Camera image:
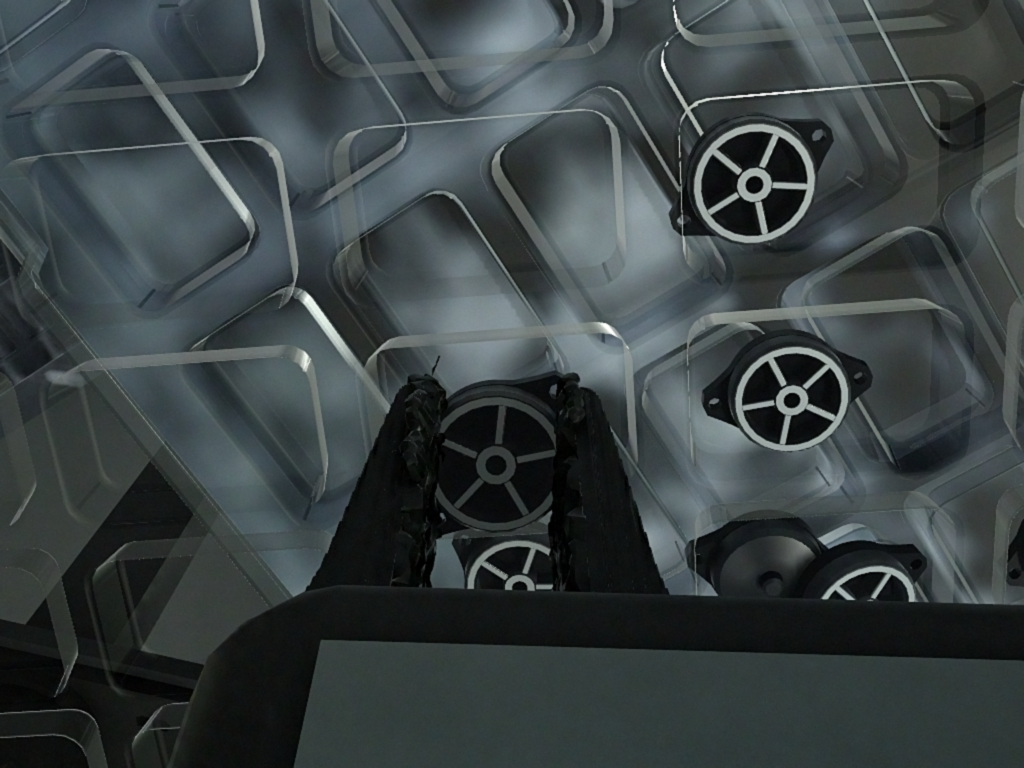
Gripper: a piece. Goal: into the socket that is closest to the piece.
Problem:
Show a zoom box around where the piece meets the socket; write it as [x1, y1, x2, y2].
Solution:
[330, 80, 880, 630]
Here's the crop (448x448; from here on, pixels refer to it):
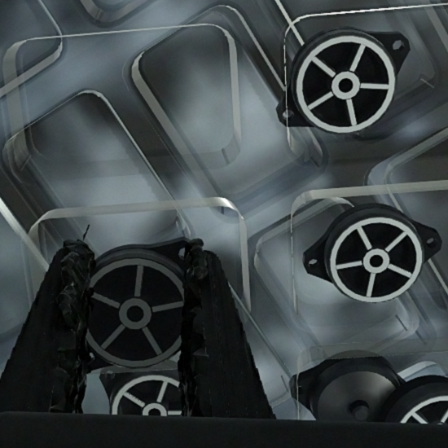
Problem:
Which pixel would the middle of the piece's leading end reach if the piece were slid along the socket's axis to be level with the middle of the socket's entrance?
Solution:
(142,241)
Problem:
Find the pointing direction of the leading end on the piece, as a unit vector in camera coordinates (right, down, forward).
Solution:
[0.02, -0.22, 0.98]
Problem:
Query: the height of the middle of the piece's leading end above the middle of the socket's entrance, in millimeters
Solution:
28.2 mm
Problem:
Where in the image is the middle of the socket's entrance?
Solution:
(139,278)
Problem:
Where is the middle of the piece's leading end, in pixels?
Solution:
(136,302)
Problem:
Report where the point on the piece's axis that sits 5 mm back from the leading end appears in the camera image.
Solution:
(135,310)
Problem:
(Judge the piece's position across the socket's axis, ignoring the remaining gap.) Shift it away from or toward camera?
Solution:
Away
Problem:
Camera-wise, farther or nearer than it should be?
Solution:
Nearer
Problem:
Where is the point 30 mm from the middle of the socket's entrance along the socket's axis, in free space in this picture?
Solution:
(132,349)
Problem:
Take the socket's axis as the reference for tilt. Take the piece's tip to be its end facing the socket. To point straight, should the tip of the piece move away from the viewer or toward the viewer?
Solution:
toward
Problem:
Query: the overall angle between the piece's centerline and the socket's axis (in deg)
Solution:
8 deg
